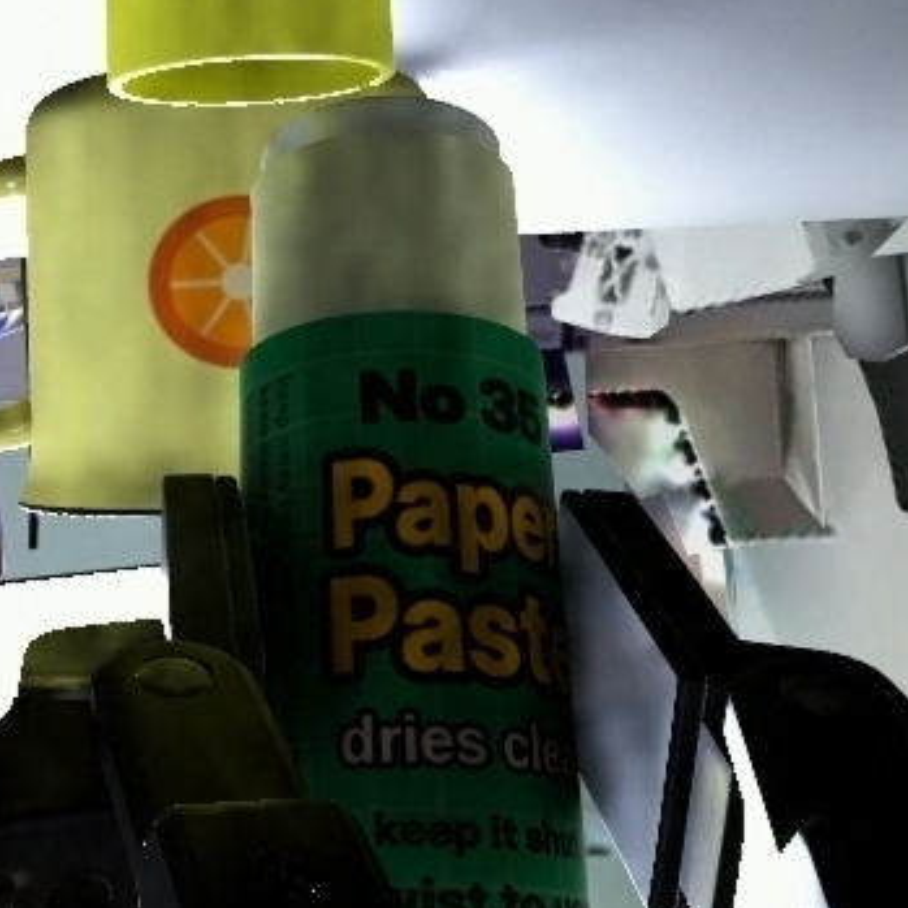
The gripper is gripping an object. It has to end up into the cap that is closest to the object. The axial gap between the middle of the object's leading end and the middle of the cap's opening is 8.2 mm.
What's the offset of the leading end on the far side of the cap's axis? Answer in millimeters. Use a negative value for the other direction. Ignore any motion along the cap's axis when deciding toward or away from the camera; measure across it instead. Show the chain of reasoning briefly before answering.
Leading end at (379, 151), cap at (250, 82)
Gap along the axis ≈ 8.2 mm
Pushed straight in, it lands at (375, 73)
Its miss has a component of 0.5 px toward the camera
Scale that way ≈ 1.58 px/mm
Offset = 0.5 / 1.58 = 0.3 mm
Answer: -0.3
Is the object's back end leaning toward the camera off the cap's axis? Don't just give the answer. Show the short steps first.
If it were straight, the object would be seen about 83° from end-on
It's seen about 62° from end-on
Its back end leans 83 - 62 = 21° toward the camera, so its leading end points away from the camera
Answer: yes
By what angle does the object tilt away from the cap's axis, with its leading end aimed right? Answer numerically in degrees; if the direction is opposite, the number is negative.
1
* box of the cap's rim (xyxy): [122, 57, 382, 103]
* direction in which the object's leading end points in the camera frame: [0.03, -0.91, 0.41]
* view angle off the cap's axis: 80°
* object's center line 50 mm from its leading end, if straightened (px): (404, 631)
